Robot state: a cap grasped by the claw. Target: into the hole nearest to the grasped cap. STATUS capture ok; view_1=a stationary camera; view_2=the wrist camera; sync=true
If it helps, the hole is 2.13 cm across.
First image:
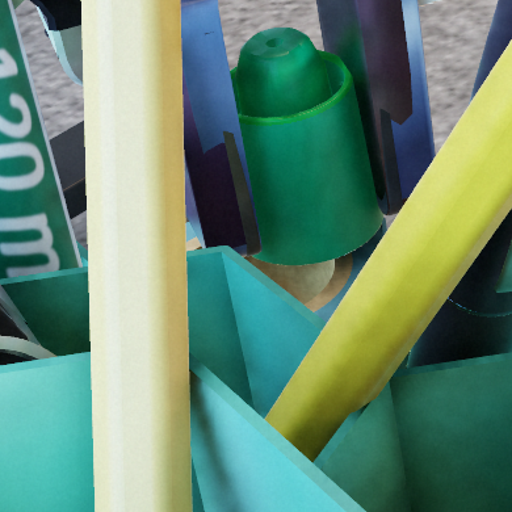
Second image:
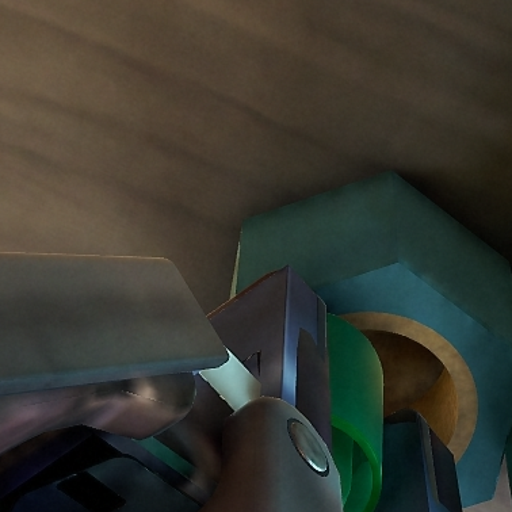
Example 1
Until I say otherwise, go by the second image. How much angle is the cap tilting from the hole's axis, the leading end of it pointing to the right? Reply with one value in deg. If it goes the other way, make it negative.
-1
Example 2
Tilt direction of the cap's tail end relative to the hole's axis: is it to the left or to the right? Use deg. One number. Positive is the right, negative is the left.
1
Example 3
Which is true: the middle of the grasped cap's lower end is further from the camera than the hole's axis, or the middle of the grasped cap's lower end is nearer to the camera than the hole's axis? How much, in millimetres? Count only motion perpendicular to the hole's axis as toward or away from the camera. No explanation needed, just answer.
Nearer, 5.6 mm
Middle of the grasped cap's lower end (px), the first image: (309, 223)
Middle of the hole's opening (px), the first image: (251, 274)
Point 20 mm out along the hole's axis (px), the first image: (224, 140)
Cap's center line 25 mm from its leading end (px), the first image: (276, 54)
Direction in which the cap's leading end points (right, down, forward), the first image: [0.20, 0.82, 0.53]
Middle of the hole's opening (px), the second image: (367, 410)
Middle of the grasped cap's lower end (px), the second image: (298, 381)
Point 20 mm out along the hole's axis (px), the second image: (371, 507)
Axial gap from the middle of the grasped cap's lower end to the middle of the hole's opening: 3.0 mm
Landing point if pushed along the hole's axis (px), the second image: (299, 368)
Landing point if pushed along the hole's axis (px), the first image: (313, 242)
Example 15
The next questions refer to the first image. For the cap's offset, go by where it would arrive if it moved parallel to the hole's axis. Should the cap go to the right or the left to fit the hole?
It should go to the left.
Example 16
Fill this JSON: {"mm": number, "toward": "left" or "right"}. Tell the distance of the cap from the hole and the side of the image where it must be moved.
{"mm": 8.5, "toward": "left"}
